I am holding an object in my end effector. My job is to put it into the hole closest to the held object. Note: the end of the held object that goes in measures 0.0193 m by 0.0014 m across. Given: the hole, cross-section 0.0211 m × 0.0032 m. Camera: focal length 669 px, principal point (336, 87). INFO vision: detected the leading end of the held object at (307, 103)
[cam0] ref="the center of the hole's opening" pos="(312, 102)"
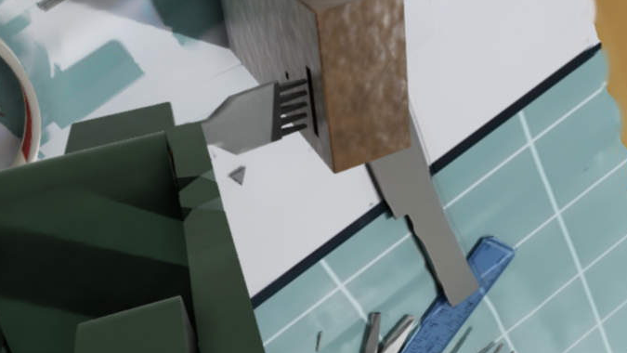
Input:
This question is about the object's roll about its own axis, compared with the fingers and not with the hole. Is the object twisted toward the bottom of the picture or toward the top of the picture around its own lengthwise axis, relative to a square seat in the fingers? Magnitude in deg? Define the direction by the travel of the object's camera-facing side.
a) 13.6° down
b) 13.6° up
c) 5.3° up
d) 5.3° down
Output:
a

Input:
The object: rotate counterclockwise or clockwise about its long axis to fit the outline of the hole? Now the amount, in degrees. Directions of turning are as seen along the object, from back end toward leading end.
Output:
8.5° counterclockwise

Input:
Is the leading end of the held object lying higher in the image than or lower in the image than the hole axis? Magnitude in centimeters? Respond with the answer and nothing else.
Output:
0.0 cm

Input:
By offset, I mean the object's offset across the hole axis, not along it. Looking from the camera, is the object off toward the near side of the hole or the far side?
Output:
Far side

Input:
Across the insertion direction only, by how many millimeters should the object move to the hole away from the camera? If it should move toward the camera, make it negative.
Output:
-3 mm
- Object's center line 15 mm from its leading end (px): (254, 118)
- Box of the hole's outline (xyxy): [305, 64, 319, 138]
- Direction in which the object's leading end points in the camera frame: [0.90, -0.27, 0.35]

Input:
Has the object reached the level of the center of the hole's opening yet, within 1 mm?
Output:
Yes
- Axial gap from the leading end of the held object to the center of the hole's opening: 0.0 cm
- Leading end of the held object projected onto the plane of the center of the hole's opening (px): (309, 102)
